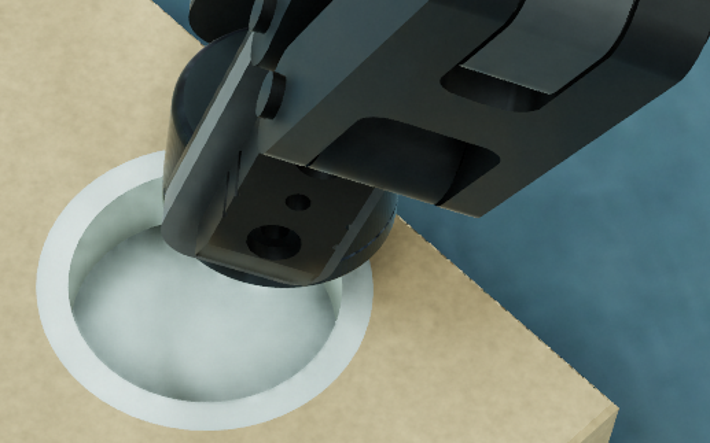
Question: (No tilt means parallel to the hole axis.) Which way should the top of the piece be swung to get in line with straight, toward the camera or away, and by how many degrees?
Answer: Toward the camera, 6°
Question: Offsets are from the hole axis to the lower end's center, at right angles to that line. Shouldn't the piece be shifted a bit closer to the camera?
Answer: Yes
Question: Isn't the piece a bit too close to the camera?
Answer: No
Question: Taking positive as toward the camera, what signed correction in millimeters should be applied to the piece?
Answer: +12.0 mm
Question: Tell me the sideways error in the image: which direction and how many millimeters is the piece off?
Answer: Right, 8.8 mm
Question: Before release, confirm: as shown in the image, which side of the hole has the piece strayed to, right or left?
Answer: Right
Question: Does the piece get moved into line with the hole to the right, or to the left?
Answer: left
